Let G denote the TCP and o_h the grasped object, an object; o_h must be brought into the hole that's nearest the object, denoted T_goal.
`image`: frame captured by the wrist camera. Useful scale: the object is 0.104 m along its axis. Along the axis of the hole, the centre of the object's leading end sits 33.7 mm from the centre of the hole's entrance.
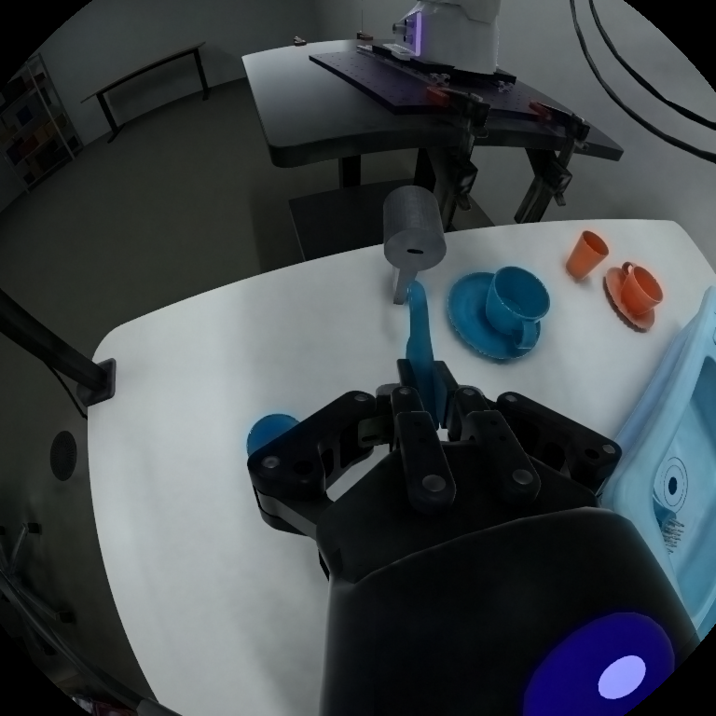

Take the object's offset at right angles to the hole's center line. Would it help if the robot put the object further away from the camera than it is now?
Yes
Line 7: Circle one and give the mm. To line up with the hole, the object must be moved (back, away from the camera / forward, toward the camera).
Back, away from the camera, 5.1 mm
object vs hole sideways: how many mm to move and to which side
1.7 mm, right
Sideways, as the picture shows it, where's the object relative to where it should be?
Too far left
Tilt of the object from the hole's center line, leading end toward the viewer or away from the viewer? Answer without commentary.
Away
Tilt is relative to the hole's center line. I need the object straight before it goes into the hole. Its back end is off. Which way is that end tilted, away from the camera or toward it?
Toward the camera.
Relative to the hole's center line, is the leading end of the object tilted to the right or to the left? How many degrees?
1° left
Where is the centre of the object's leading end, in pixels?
[415, 281]
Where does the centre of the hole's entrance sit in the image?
[415, 251]
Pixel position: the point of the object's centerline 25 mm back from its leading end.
[418, 309]
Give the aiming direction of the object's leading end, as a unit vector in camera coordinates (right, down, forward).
[0.05, -0.85, 0.52]
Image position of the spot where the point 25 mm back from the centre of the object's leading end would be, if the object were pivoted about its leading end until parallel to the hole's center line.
[417, 312]
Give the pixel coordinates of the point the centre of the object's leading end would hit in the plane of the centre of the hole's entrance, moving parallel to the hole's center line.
[412, 247]
